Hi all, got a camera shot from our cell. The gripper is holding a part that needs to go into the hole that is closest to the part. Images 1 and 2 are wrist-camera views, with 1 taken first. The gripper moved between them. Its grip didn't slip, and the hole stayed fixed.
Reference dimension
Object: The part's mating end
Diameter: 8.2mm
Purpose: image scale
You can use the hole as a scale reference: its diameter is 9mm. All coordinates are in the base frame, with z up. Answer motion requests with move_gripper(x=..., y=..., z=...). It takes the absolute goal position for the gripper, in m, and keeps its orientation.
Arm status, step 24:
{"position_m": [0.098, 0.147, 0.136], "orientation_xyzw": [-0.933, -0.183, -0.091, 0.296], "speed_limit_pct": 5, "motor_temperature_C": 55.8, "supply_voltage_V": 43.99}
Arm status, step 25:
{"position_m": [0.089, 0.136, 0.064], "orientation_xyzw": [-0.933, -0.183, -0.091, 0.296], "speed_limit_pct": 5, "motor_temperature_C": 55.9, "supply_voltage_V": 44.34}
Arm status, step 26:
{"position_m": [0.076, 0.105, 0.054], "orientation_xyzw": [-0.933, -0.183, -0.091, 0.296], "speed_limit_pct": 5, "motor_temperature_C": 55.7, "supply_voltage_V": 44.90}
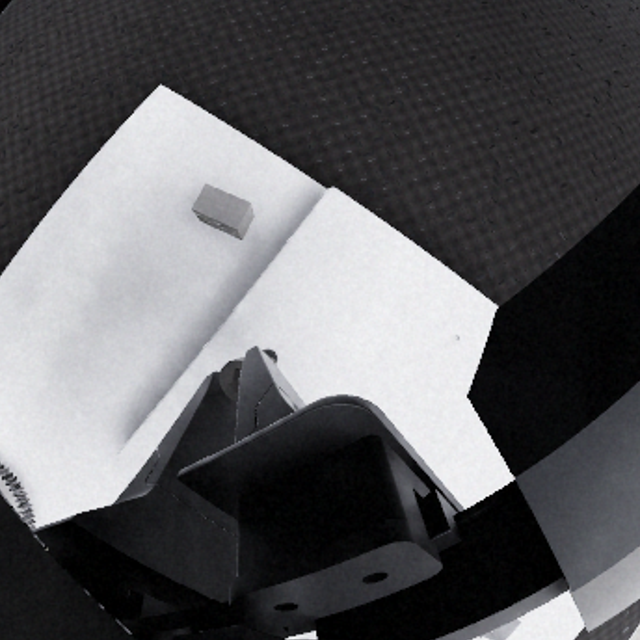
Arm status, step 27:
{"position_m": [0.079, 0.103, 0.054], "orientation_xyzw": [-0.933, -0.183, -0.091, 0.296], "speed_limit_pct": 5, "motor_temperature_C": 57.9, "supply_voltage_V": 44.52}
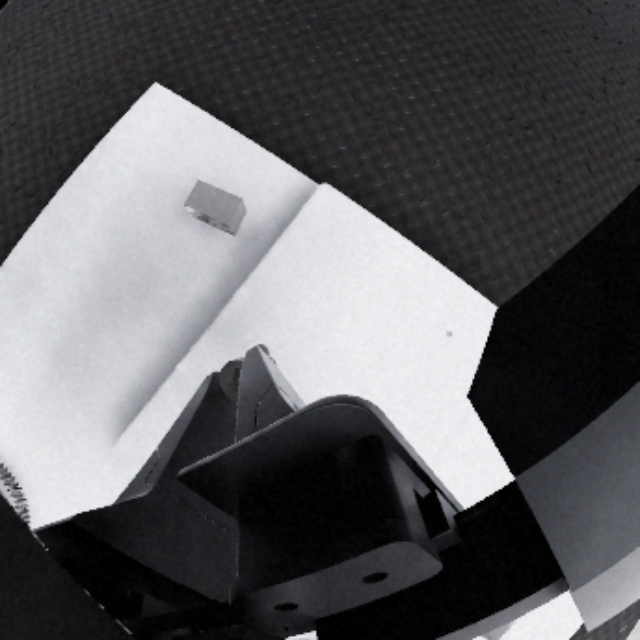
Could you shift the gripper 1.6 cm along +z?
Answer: move_gripper(x=0.079, y=0.103, z=0.070)

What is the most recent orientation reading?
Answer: [-0.933, -0.183, -0.091, 0.296]
